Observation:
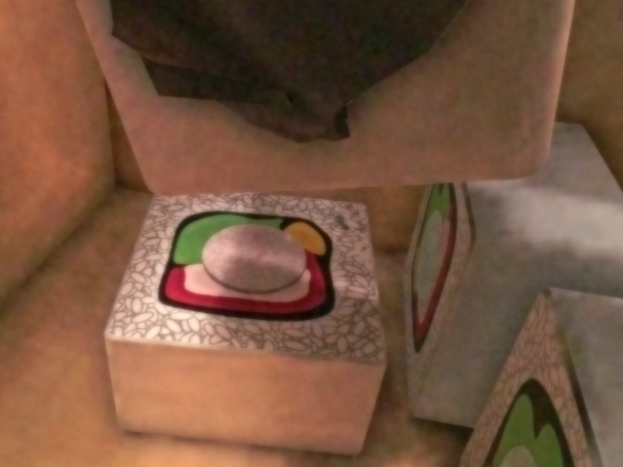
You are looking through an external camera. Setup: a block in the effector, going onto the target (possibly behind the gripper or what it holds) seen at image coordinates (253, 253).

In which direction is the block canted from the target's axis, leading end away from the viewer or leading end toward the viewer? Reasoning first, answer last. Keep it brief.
If it were straight, the block would be seen about 66° from end-on
It's seen about 61° from end-on
Its tail end leans 66 - 61 = 5° toward the viewer, so its leading end points away from the viewer
Answer: away

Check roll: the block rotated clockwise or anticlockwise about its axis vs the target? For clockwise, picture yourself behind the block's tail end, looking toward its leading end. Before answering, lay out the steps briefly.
Across its leading end, its midline runs from [190, 112] to [520, 81]
Matched to the target, that would run from [186, 122] to [515, 70]
So it's rolled about 8° clockwise
Answer: clockwise

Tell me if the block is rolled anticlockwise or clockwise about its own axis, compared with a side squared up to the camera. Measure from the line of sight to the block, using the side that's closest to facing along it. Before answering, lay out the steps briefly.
Across its leading end, its midline runs from [190, 112] to [520, 81]
Square to the camera, that would run from [186, 122] to [515, 70]
So it's rolled about 8° clockwise
Answer: clockwise

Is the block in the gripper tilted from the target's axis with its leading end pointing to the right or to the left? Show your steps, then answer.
Leading end at [341, 98]
10 mm back along its center line: [331, 11]
If it were straight, that would be at [355, 7]
The difference has a component of 23.5 px to the left
At about 9.7 px/mm, that's 23.5 / 9.7 = 2.4 mm
Its tail end leans asin(2.4 / 10) = 14° that way, so its leading end points to the right
Answer: right

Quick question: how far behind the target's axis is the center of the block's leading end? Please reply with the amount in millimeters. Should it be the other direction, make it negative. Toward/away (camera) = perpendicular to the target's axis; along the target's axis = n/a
-3.4

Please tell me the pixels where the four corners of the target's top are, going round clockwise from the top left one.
[156, 179], [364, 195], [390, 359], [100, 333]

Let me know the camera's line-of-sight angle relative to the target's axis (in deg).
51

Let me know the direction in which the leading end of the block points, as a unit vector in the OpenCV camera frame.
[0.22, 0.73, 0.65]

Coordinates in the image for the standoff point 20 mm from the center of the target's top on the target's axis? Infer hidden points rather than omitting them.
[261, 133]

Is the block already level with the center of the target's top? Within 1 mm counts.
no

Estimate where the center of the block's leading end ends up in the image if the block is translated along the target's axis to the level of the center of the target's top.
[313, 275]
